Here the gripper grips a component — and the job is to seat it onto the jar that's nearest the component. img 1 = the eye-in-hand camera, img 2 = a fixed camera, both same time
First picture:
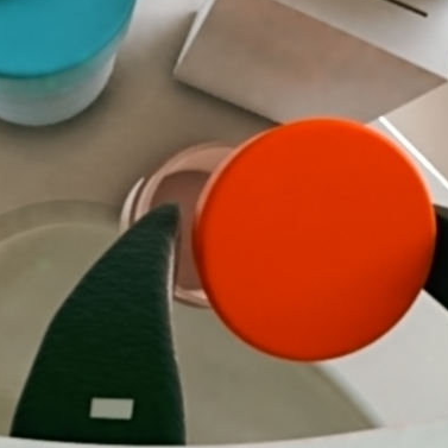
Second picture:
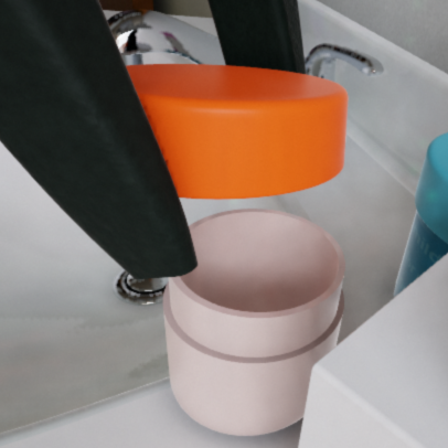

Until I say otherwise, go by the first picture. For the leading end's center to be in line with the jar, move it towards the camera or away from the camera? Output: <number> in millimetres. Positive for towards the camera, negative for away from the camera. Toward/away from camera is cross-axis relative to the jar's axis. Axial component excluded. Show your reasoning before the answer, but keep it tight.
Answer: The first picture: leading end at (304, 235), jar at (225, 223)
The second picture: leading end at (226, 157), jar at (260, 255)
Let g be the gap along the axis, d the offset away from the first picture's camera, and s the offset downward in the first picture
s ≈ 6.5 mm
In the first picture it looks 18.2 mm out along the axis: 0.26 g + 0.96 d - 0.07 s = 18.2
In the second picture it looks 22.5 mm out along the axis: 0.78 g - 0.59 d + 0.19 s = 22.5
Solving: g = 34.8 mm, d = 10.0 mm
So: 10.0

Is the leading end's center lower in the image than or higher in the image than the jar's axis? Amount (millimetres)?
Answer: 6.5 mm lower

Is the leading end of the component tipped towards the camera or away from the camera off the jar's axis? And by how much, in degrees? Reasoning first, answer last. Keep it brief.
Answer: Leading end at (304, 235)
10 mm back along its center line: (315, 240)
If it were straight, that would be at (320, 233)
The difference has a component of 6.1 px towards the camera
At about 4.03 px/mm, that's 6.1 / 4.03 = 1.5 mm
Its back end leans asin(1.5 / 10) = 9° that way, so its leading end points away from the camera
So: 9 degrees away
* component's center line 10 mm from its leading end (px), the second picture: (224, 114)
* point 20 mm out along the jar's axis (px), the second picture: (264, 197)
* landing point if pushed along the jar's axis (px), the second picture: (225, 270)
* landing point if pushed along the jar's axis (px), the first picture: (260, 240)

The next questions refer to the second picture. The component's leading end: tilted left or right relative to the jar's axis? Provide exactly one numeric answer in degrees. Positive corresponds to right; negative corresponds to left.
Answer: 4

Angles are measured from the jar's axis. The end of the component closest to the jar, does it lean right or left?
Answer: It leans right.
